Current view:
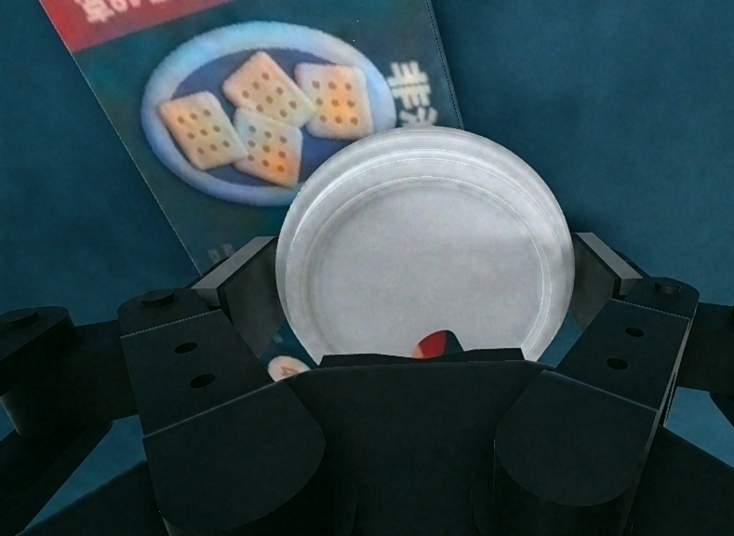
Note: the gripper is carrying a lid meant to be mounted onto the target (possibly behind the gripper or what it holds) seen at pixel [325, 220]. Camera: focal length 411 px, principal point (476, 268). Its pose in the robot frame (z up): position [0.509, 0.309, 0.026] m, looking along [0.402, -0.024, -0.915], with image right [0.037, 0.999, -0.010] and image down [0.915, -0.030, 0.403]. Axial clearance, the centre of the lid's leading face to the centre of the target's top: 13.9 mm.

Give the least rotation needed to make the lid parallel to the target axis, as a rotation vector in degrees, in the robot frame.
[6, 1, 0]
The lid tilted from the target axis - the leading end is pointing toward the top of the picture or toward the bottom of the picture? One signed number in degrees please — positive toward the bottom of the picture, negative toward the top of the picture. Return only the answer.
1
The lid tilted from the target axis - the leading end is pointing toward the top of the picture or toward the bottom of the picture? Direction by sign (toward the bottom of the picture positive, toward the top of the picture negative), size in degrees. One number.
1
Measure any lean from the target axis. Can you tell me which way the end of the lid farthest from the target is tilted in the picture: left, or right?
Right
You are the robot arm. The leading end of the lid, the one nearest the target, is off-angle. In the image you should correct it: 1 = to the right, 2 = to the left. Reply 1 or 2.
1
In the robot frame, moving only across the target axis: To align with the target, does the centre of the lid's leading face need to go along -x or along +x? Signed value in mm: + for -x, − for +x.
13.9
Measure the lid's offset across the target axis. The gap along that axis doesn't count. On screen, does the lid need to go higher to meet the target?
Yes
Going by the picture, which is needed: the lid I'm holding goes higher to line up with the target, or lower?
higher
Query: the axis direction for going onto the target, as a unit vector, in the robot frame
[0.00, 0.00, -1.00]
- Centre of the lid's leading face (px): (430, 277)
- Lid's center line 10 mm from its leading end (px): (430, 292)
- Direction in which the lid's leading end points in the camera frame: [-0.09, -0.38, 0.92]
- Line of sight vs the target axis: 27°
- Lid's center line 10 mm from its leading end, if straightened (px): (426, 293)
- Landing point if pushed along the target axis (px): (435, 259)
